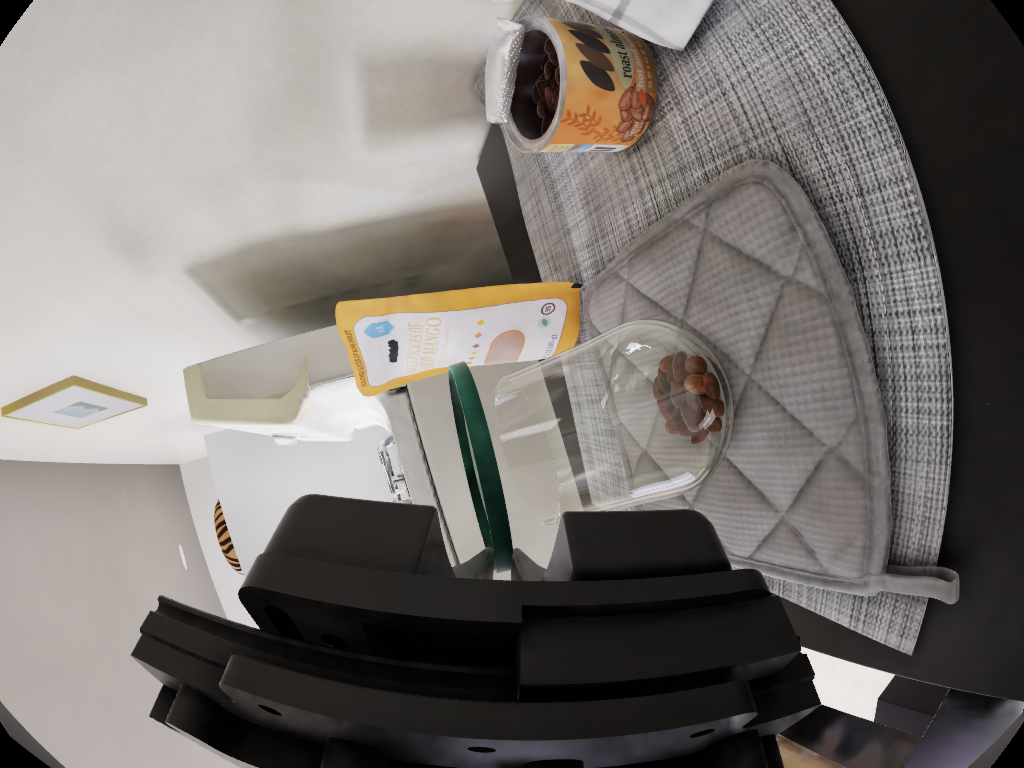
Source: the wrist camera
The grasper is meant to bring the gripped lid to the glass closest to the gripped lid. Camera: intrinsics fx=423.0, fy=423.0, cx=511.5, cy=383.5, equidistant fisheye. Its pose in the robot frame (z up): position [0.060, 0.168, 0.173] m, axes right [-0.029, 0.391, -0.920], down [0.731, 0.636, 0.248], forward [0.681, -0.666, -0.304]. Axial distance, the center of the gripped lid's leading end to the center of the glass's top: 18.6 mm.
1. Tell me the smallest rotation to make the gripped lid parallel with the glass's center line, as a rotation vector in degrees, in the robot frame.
[-7, -2, 0]
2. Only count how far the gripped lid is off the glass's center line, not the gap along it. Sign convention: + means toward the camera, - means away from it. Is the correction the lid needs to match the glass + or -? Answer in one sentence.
The correction is -.
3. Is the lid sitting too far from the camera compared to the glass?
No
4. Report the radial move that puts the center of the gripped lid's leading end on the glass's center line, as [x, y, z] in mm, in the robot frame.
[3.0, -2.5, 0.0]
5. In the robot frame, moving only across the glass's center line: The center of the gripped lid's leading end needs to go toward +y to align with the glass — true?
No
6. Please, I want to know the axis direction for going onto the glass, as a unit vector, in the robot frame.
[0.00, 0.00, -1.00]
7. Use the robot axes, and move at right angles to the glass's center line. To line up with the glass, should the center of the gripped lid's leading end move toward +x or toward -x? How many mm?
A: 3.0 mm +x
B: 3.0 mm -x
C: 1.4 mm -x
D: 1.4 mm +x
A
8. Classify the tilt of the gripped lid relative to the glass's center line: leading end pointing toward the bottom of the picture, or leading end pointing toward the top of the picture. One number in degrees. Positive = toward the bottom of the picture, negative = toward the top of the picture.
5
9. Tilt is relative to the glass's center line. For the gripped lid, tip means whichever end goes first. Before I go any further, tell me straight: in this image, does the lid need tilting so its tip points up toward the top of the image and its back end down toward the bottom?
Yes
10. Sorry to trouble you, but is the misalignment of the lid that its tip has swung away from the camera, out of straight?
No
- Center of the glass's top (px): [522, 453]
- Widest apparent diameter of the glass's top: 159 px
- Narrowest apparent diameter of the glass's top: 47 px
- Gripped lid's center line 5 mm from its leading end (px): [472, 468]
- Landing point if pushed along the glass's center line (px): [524, 453]
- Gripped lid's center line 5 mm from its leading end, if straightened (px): [473, 469]
